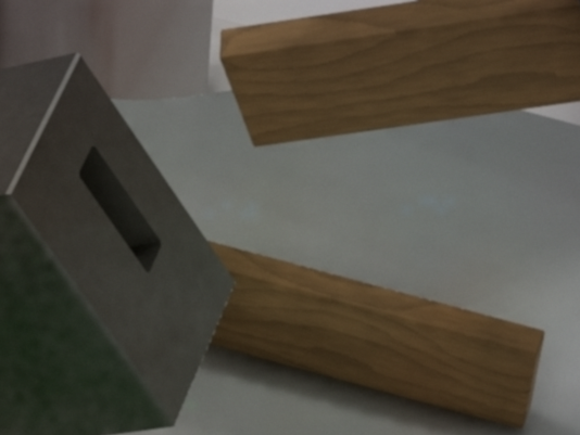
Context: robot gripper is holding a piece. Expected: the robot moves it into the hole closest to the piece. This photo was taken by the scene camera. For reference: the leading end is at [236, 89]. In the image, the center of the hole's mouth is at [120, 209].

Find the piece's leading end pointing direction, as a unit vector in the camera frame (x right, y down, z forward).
[-0.97, 0.13, 0.22]

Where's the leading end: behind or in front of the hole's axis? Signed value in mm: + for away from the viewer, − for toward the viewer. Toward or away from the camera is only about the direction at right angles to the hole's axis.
-3

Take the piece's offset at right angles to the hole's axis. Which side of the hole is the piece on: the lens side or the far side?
the lens side

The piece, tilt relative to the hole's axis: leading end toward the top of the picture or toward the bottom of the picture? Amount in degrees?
2.9 degrees up

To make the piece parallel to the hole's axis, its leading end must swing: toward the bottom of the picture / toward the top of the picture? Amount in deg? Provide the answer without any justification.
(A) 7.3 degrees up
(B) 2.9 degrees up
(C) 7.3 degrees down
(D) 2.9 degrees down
D

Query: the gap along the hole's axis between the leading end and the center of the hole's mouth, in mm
30

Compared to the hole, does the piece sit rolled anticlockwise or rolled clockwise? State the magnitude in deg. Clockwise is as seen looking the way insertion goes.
10.3 degrees anticlockwise

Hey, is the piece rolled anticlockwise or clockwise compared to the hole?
anticlockwise

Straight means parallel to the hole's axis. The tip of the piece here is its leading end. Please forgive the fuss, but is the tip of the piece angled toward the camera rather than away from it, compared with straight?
Yes

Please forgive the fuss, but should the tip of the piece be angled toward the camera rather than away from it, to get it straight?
No

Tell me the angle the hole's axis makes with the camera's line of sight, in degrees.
55.3

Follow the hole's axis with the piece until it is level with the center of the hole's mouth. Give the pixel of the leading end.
[93, 118]

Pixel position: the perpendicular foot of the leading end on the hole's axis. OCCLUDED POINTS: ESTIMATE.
[263, 183]

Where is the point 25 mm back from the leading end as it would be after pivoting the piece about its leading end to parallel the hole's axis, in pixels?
[362, 63]

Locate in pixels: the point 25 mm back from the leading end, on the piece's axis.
[381, 68]
